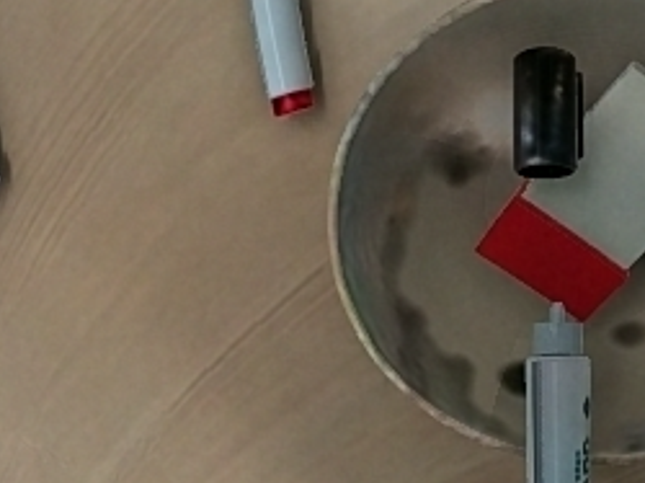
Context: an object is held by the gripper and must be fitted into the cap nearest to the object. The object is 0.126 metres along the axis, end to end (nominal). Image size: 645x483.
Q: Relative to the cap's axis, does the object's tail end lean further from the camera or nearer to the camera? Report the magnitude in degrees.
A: 4° nearer
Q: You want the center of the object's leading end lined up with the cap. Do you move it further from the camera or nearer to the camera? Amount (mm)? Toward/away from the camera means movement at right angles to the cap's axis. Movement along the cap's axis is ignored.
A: Can't tell exactly from this view: probably between 4.0 mm nearer and 7.0 mm further. I'd look again from closer, or from another side.
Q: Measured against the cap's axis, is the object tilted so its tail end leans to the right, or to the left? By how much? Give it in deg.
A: 0°
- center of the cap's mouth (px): [545, 172]
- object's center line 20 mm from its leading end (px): [558, 386]
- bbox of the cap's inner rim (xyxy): [518, 164, 573, 178]
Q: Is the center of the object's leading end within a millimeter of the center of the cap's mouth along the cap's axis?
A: no
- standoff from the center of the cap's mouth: 31.8 mm
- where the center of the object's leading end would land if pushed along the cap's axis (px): [555, 173]
